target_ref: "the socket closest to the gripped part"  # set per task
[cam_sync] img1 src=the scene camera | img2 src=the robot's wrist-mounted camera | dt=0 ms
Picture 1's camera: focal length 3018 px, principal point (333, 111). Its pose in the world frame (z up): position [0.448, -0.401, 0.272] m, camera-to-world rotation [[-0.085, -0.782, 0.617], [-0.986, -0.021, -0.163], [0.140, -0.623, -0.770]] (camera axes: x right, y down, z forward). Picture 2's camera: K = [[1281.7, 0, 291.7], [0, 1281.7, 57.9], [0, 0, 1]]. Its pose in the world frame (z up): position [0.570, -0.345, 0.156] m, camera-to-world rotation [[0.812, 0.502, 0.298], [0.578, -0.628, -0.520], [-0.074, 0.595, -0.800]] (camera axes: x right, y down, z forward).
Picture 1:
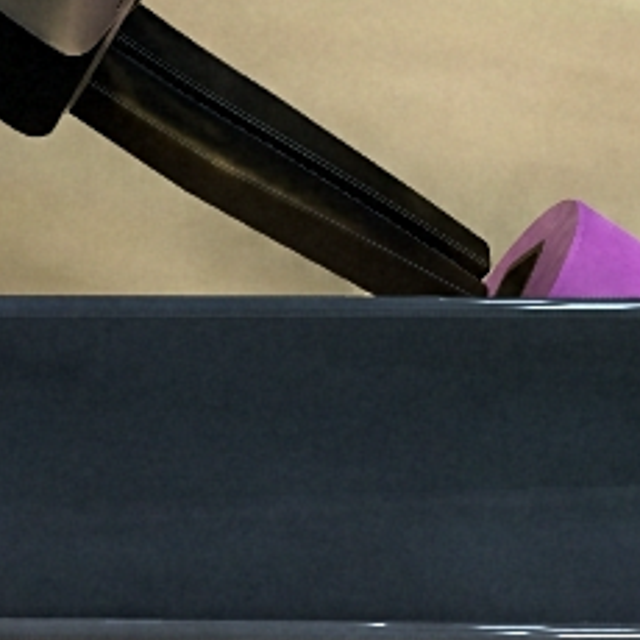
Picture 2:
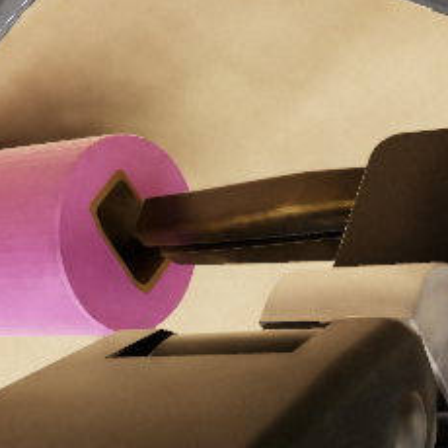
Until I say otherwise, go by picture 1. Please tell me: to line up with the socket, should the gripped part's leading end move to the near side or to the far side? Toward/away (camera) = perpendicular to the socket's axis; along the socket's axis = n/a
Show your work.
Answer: Picture 1: leading end at (478, 299), socket at (498, 315)
Picture 2: leading end at (154, 230), socket at (132, 233)
Let g be the gap along the axis, d the offset away from picture 1's camera, and s the offset downward in picture 1
s ≈ -0.3 mm
In picture 1 it looks 2.6 mm out along the axis: 0.97 g + 0.23 d = 2.6
In picture 2 it looks 3.1 mm out along the axis: 0.72 g + 0.69 d - 0.11 s = 3.1
Solving: g = 2.2 mm, d = 2.2 mm
Answer: Near side

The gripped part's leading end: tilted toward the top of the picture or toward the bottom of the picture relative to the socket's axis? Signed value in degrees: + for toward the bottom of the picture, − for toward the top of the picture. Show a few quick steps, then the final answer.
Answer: Leading end at (478, 299)
30 mm back along its center line: (235, 136)
If it were straight, that would be at (232, 139)
The difference has a component of 4.4 px toward the top of the picture
At about 9.98 px/mm, that's 4.4 / 9.98 = 0.4 mm
Its back end leans asin(0.4 / 30) = 1° that way, so its leading end points toward the bottom of the picture
Answer: +1

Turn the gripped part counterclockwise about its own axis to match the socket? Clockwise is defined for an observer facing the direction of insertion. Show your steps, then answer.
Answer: Across its leading end, its midline runs from (461, 316) to (495, 282)
Matched to the socket, that would run from (464, 309) to (492, 289)
So it's rolled about 19° counterclockwise
Answer: No
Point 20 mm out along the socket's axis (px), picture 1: (334, 209)
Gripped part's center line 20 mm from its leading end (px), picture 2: (263, 225)
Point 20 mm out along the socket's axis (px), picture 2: (241, 225)
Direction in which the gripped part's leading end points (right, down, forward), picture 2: [-0.79, 0.12, 0.60]
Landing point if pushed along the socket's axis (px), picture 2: (143, 231)
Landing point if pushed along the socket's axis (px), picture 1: (495, 310)

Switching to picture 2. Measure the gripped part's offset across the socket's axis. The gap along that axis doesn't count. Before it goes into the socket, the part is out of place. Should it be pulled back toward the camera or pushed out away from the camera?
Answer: Pulled back

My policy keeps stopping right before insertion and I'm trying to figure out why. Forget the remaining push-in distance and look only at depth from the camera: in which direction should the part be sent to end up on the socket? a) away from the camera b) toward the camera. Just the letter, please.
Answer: b
